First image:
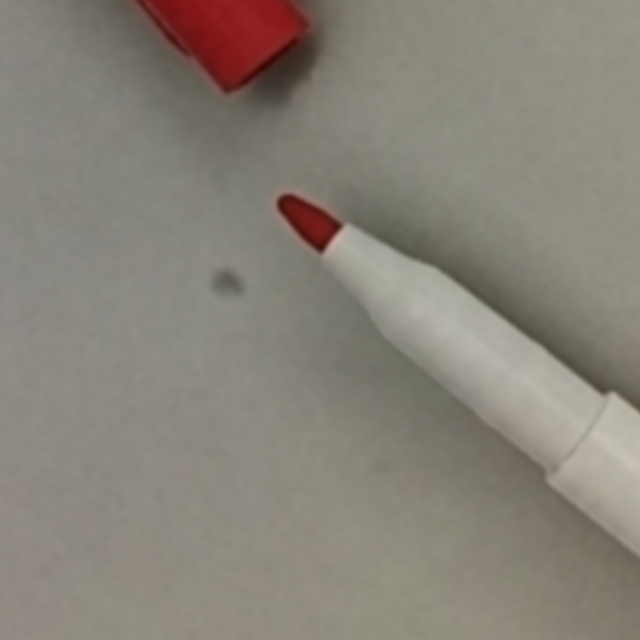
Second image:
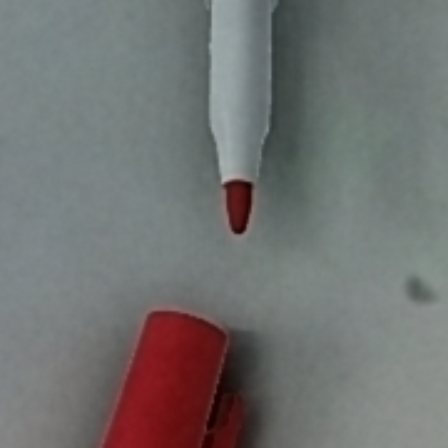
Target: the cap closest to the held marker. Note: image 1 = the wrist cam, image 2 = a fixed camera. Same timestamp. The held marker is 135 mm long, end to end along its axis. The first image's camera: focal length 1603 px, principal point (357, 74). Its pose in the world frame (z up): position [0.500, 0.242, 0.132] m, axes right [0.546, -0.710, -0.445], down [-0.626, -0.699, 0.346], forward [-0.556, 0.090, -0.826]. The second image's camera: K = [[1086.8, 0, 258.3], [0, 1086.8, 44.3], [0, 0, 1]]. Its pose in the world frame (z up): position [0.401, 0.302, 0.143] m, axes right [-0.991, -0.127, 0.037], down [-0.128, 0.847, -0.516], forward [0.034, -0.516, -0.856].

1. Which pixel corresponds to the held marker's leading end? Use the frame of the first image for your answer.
(279, 197)
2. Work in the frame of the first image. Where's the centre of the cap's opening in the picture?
(269, 61)
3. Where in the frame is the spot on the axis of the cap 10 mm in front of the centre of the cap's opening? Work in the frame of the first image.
(335, 141)
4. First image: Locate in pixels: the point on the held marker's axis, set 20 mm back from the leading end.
(446, 330)
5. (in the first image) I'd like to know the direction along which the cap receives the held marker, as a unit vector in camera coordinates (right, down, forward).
[-0.64, -0.77, 0.01]
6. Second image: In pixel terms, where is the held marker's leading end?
(238, 234)
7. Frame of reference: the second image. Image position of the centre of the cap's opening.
(188, 326)
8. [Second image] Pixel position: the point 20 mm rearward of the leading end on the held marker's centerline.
(240, 95)
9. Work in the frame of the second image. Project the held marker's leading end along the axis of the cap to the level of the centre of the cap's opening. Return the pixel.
(215, 315)
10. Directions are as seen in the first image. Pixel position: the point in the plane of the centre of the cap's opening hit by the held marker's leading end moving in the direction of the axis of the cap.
(207, 110)
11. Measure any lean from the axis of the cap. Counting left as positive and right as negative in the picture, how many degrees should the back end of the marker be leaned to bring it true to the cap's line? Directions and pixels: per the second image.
-14°
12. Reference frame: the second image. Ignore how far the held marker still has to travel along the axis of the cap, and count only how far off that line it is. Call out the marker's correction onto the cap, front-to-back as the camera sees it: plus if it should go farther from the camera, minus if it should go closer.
+8.0 mm
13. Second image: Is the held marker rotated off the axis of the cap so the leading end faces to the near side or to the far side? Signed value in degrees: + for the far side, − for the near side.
-2
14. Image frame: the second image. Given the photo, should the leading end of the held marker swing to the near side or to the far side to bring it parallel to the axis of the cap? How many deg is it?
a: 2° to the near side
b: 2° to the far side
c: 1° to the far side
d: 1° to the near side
b
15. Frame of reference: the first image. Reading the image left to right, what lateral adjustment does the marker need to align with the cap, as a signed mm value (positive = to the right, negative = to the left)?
+7.6 mm
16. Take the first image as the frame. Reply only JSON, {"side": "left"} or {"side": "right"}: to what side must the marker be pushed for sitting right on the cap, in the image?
{"side": "right"}
